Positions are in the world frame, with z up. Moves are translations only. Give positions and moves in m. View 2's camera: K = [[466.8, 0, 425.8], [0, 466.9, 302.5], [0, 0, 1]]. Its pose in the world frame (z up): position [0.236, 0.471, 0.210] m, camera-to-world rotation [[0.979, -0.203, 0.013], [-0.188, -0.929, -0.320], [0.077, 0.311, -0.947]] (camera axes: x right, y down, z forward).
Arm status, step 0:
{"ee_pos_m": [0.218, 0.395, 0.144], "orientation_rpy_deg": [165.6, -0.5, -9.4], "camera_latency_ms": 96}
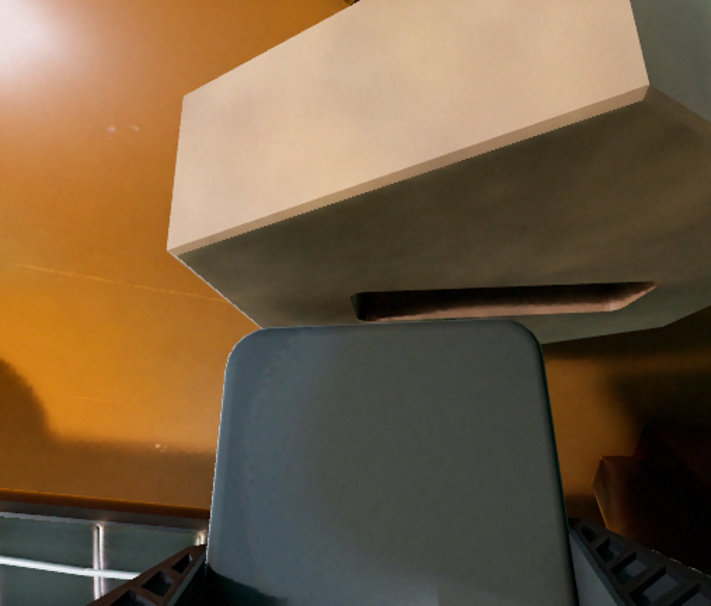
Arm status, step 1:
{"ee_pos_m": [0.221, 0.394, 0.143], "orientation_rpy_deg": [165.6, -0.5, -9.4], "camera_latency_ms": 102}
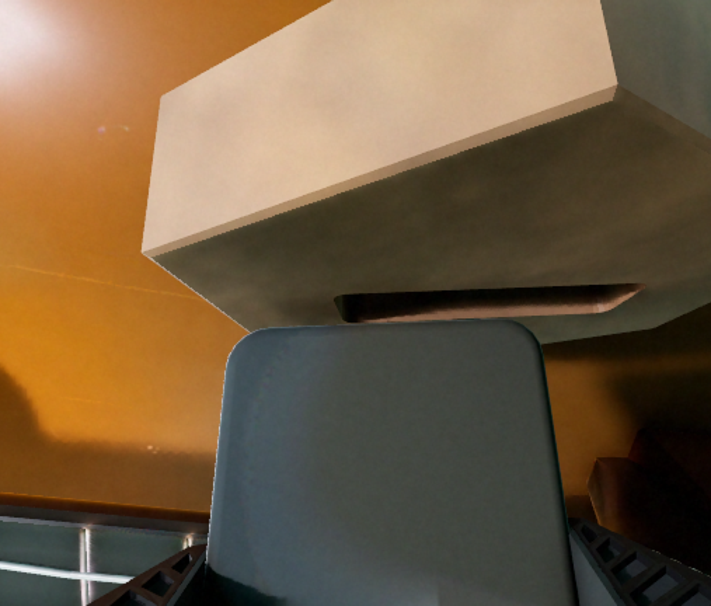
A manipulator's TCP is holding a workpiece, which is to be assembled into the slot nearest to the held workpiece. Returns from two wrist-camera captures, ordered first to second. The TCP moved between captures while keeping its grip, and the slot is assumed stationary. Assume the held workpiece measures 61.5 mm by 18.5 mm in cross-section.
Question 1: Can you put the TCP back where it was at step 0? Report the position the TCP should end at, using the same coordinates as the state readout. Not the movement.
[0.218, 0.395, 0.144]
